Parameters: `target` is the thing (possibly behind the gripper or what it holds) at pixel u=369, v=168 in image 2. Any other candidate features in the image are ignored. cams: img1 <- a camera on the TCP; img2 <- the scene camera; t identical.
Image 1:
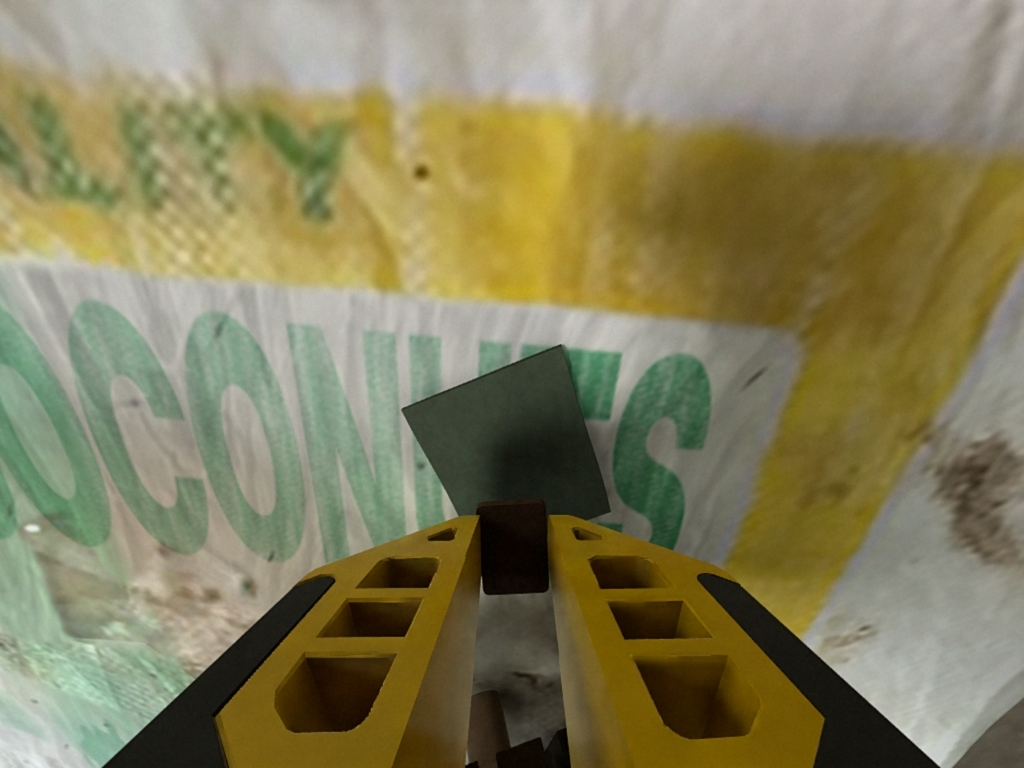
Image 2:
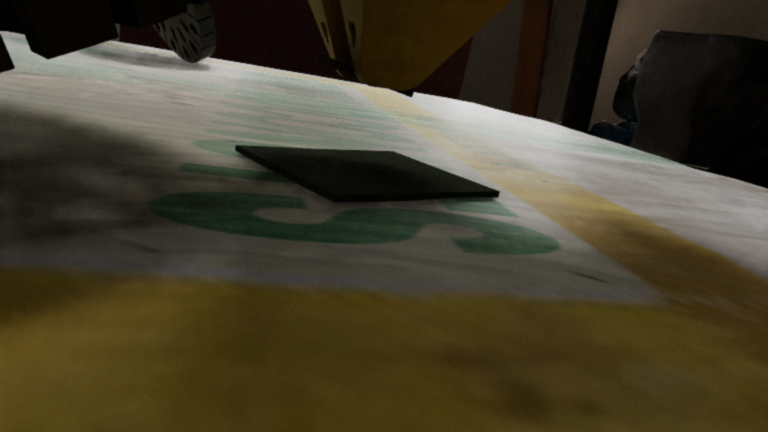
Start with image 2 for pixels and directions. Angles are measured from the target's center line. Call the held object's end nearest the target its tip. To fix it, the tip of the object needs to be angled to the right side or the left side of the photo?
It needs to be angled to the right side.
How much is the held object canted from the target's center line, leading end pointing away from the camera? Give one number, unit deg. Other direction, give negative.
-2
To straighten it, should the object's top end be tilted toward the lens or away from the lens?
Toward the lens, 2 degrees.
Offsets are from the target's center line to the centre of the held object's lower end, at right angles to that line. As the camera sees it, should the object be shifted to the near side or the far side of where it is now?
the far side
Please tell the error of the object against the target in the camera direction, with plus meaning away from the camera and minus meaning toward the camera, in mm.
-1.7 mm
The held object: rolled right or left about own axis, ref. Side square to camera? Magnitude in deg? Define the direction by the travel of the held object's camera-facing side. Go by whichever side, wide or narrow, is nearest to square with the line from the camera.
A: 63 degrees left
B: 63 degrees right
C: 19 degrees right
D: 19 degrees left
C
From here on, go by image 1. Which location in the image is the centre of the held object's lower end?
(513, 545)
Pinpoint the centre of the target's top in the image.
(515, 465)
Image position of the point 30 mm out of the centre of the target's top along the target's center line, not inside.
(512, 546)
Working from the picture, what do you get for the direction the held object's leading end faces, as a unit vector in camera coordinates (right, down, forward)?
[0.00, -0.22, 0.97]
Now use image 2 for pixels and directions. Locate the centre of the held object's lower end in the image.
(363, 79)
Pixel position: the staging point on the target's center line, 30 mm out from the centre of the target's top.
(388, 59)
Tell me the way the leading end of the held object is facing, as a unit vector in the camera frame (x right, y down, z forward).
[-0.35, 0.90, 0.25]
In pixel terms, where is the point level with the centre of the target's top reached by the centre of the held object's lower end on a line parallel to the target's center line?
(349, 166)
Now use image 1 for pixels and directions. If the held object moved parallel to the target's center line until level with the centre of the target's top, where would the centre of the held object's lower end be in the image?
(515, 482)
